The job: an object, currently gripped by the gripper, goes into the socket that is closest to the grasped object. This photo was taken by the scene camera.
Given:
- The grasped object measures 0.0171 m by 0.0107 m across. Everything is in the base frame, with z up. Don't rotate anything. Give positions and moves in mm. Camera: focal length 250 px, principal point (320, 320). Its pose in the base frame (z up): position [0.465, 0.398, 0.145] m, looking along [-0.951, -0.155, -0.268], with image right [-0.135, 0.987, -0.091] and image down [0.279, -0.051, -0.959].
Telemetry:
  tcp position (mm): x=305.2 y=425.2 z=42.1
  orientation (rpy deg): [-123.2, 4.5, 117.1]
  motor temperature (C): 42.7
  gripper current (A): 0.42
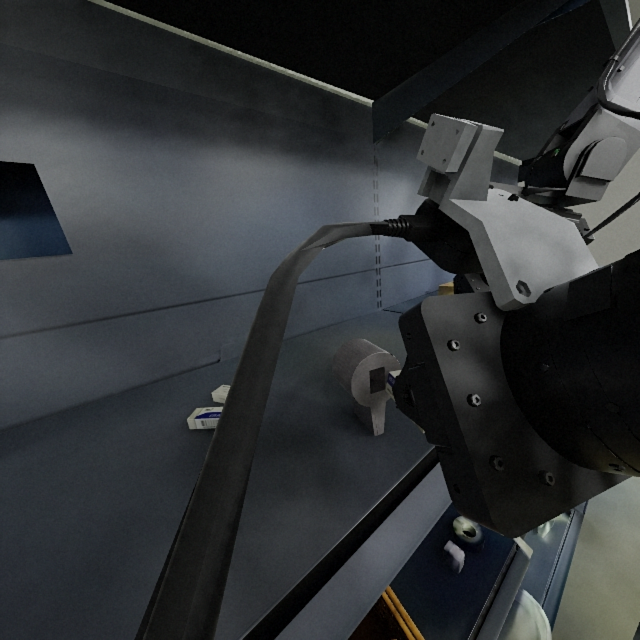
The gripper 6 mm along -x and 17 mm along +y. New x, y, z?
x=299.2 y=442.2 z=42.1
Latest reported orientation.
[-123.2, 4.5, 117.1]
